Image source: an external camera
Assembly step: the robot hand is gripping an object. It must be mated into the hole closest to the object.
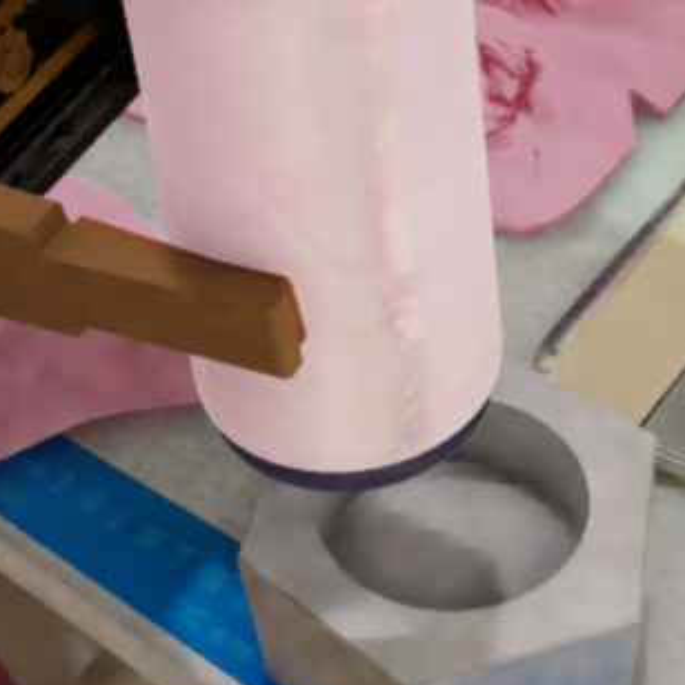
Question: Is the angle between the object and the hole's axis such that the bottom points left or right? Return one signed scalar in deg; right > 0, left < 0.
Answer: 0
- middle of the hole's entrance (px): [448, 495]
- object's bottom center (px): [349, 383]
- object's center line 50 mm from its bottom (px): [315, 135]
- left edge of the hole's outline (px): [313, 506]
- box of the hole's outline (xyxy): [313, 395, 589, 611]
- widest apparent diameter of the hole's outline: 276 px
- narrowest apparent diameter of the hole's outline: 215 px
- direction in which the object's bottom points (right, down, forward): [0.16, 0.67, 0.72]
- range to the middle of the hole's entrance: 22.5 cm
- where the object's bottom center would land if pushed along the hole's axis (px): [366, 505]
